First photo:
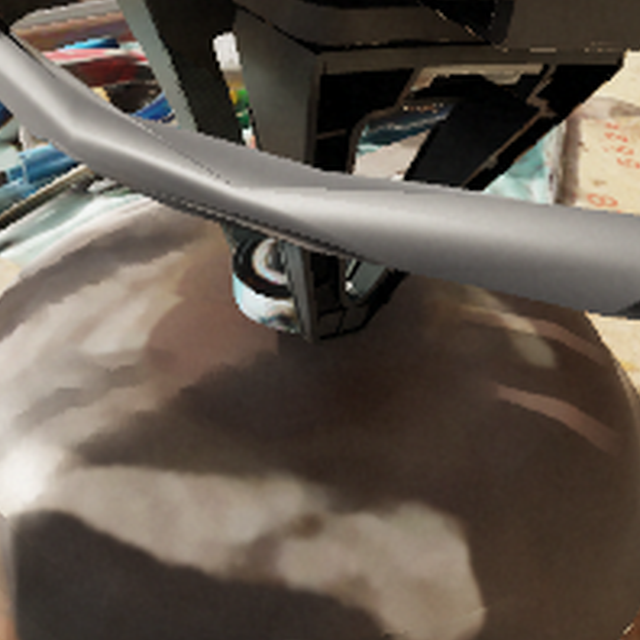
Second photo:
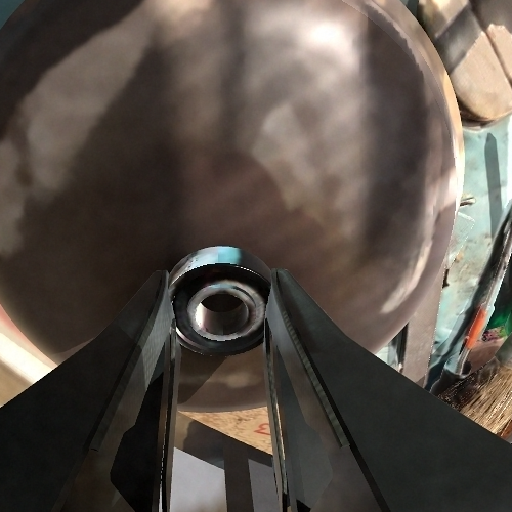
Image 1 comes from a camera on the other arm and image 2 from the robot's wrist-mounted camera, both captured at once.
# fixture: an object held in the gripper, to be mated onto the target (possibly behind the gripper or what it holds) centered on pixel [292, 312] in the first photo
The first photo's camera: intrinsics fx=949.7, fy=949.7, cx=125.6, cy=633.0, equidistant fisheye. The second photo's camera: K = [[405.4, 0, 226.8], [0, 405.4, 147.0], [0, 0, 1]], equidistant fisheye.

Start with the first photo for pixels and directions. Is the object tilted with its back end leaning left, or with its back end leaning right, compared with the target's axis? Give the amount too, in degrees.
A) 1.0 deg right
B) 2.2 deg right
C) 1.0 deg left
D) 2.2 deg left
D
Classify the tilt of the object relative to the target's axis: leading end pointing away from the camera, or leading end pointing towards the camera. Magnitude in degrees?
Away, 3.0 deg
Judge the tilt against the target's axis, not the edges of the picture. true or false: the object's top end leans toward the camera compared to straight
true
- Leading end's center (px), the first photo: [298, 289]
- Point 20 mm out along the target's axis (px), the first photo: [293, 239]
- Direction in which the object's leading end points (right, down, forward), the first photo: [0.16, 0.47, 0.87]
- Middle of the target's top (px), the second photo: [222, 275]
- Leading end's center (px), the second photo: [221, 293]
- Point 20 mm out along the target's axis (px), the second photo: [226, 325]
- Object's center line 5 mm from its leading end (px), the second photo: [221, 305]
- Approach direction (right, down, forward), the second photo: [-0.06, -0.29, 0.95]
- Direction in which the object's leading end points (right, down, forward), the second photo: [-0.03, -0.23, 0.97]
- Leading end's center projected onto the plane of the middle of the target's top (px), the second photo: [220, 279]
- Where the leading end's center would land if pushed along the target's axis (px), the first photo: [298, 311]
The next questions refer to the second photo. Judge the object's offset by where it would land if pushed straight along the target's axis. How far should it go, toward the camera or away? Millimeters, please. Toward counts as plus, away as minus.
+1.2 mm
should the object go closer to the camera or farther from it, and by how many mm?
closer to the camera, 1.2 mm
